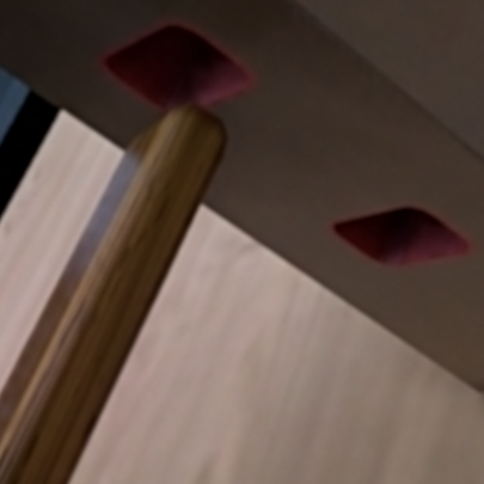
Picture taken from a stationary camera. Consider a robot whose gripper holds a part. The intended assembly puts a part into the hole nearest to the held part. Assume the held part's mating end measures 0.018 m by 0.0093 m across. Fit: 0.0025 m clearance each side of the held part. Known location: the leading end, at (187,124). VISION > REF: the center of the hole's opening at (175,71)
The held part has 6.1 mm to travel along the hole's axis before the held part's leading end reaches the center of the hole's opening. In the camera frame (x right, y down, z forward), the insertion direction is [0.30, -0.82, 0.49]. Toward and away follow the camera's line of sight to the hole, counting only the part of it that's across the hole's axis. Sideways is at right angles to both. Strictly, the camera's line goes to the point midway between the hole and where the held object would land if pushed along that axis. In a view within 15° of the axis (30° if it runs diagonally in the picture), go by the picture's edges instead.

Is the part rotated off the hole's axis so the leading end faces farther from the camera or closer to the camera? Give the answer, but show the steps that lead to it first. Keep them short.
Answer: Leading end at (187,124)
50 mm back along its center line: (23,453)
If it were straight, that would be at (24,461)
The difference has a component of 5.8 px closer to the camera
At about 1.5 px/mm, that's 5.8 / 1.5 = 3.9 mm
Its tail end leans asin(3.9 / 50) = 4° that way, so its leading end points farther from the camera
So: farther
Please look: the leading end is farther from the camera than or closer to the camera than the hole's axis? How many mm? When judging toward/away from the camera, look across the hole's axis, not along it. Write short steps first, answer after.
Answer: Leading end at (187,124), hole at (175,71)
Gap along the axis ≈ 6.1 mm
Pushed straight in, it lands at (204,89)
Its miss has a component of 3.6 px farther from the camera
Scale that way ≈ 3.37 px/mm
Offset = 3.6 / 3.37 = 1.1 mm
So: 1.1 mm farther
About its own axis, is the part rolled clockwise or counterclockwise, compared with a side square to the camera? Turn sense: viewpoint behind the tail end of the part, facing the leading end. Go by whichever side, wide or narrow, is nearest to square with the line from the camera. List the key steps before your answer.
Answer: Across its leading end, its midline runs from (168,110) to (207,137)
Square to the camera, that would run from (165,113) to (209,134)
So it's rolled about 15° clockwise
So: clockwise
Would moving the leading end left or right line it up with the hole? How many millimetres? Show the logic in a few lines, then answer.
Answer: Leading end at (187,124), hole at (175,71)
Gap along the axis ≈ 6.1 mm
Pushed straight in, it lands at (204,89)
Its miss has a component of 33.6 px right
Scale that way ≈ 7.14 px/mm
Offset = 33.6 / 7.14 = 4.7 mm
So: 4.7 mm left
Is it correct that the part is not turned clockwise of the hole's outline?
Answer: Yes
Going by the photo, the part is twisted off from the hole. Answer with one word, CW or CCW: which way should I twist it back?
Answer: CW
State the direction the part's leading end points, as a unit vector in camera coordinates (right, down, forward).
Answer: [0.28, -0.78, 0.56]
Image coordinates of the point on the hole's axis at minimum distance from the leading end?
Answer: (158,106)
